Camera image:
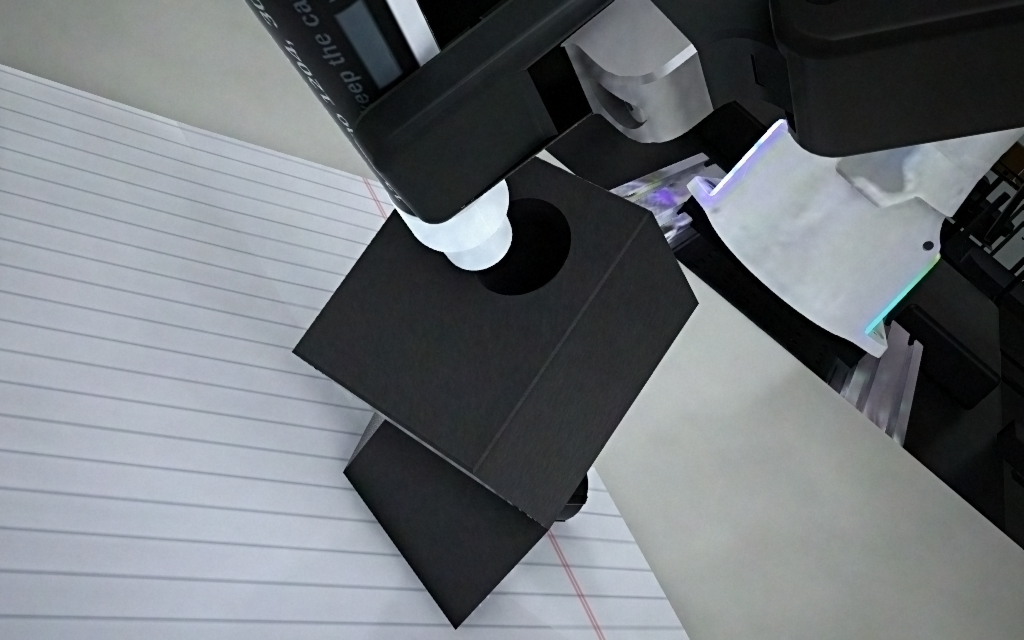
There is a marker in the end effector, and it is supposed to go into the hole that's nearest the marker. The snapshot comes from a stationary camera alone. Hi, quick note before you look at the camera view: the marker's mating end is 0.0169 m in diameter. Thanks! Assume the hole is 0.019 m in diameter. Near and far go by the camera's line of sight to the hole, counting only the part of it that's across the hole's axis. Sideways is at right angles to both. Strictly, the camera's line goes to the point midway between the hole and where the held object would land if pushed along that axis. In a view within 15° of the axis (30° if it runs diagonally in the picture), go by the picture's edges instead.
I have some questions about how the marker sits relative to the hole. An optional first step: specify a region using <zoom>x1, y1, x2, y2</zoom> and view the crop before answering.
<zoom>210, 0, 600, 390</zoom>
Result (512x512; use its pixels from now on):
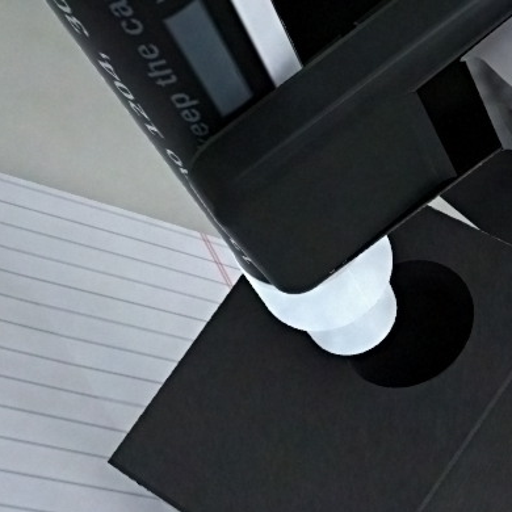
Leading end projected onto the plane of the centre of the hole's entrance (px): [378, 344]
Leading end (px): [351, 312]
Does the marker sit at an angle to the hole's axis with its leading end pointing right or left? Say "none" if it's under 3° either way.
Left
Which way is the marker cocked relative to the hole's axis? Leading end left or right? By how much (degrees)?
Left, 4°
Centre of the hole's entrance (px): [406, 322]
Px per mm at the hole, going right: 7.5
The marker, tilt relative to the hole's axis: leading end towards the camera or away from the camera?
Away
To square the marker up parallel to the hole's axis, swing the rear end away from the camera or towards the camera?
Away
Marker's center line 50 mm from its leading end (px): [223, 97]
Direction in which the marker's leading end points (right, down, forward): [0.23, 0.36, 0.90]
